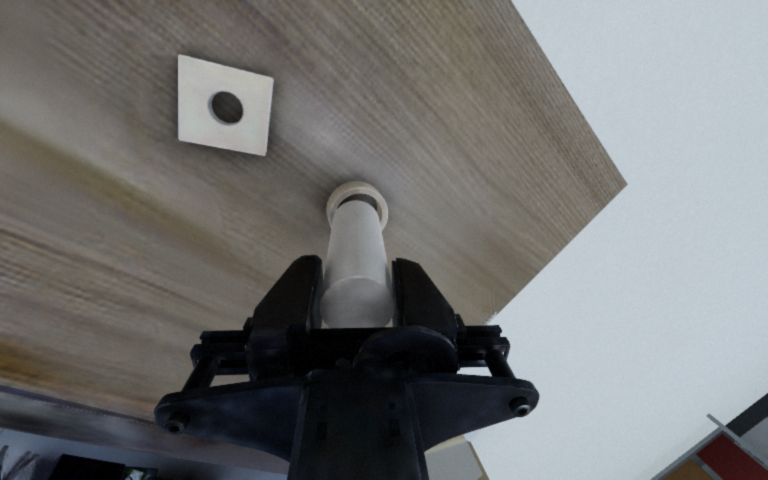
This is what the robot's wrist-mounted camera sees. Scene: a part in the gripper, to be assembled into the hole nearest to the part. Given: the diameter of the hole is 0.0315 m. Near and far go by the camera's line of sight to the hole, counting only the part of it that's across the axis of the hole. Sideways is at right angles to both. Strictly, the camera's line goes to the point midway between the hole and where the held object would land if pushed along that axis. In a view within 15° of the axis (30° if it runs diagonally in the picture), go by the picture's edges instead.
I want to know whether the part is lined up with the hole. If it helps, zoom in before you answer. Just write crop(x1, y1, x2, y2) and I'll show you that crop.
crop(300, 120, 510, 330)
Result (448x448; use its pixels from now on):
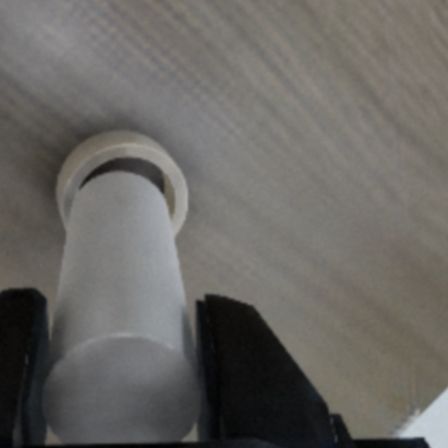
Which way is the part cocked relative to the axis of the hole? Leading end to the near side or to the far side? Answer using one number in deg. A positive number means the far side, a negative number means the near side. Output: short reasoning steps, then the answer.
Leading end at (119, 218)
50 mm back along its center line: (120, 298)
If it were straight, that would be at (158, 300)
The difference has a component of 16.3 px to the near side
At about 3.64 px/mm, that's 16.3 / 3.64 = 4.5 mm
Its rear end leans asin(4.5 / 50) = 5° that way, so its leading end points to the far side
Answer: +5
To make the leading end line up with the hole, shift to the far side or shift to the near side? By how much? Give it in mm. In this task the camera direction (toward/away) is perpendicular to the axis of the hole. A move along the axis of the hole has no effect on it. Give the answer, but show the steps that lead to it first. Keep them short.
Leading end at (119, 218), hole at (126, 206)
Gap along the axis ≈ 13.5 mm
Pushed straight in, it lands at (112, 201)
Its miss has a component of 10.9 px to the near side
Scale that way ≈ 2.91 px/mm
Offset = 10.9 / 2.91 = 3.7 mm
Answer: far side, 3.7 mm
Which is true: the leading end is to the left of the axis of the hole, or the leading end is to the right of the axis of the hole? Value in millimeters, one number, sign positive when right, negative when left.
-3.4
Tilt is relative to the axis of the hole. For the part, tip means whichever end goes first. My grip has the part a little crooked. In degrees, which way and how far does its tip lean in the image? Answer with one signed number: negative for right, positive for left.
-9°
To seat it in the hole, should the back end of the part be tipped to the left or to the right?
right
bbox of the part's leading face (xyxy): [70, 171, 168, 262]
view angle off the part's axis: 22°
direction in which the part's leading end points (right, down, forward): [-0.08, -0.42, 0.90]
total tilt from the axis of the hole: 10°
